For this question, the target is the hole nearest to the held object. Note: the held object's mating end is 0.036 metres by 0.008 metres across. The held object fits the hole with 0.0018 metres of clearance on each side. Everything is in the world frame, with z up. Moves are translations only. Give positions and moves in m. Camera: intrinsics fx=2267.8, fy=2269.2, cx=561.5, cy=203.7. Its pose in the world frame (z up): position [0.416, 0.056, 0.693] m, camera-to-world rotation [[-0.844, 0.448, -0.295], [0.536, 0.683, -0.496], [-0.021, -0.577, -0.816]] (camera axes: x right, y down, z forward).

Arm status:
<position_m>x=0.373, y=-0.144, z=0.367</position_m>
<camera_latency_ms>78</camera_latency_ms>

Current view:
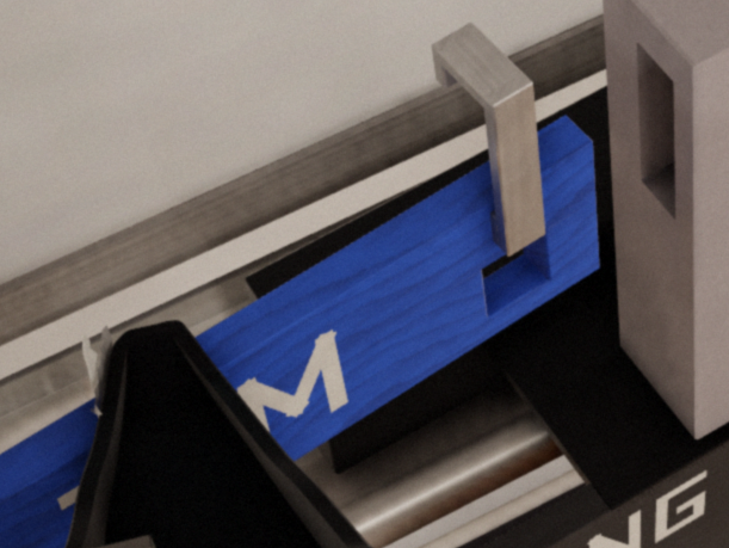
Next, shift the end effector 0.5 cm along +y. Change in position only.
x=0.000, y=0.005, z=0.000

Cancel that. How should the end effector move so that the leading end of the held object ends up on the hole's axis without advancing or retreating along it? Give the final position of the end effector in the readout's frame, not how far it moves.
x=0.373, y=-0.150, z=0.364
